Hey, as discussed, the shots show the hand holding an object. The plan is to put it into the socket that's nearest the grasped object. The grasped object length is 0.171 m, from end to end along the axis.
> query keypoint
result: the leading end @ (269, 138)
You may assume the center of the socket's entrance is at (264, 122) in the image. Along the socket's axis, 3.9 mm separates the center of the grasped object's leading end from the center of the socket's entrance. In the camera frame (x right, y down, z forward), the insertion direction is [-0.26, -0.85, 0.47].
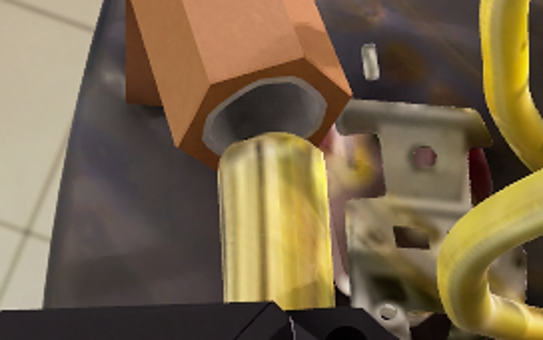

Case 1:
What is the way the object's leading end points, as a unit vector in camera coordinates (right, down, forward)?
[-0.05, -0.98, 0.18]

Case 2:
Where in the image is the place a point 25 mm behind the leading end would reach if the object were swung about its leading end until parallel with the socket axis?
(311, 257)

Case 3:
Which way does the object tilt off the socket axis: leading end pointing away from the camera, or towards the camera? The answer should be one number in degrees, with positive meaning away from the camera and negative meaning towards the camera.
-16

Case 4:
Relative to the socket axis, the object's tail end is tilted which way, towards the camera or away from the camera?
Away

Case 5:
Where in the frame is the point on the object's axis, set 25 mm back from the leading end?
(278, 280)

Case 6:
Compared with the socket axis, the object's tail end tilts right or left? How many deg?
Left, 15°

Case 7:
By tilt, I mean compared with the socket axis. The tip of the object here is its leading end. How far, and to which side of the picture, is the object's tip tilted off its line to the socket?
15° to the right

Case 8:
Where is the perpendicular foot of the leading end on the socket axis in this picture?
(271, 139)

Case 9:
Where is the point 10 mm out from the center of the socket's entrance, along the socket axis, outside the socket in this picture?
(280, 167)

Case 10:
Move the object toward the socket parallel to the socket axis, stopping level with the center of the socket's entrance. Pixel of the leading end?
(263, 121)
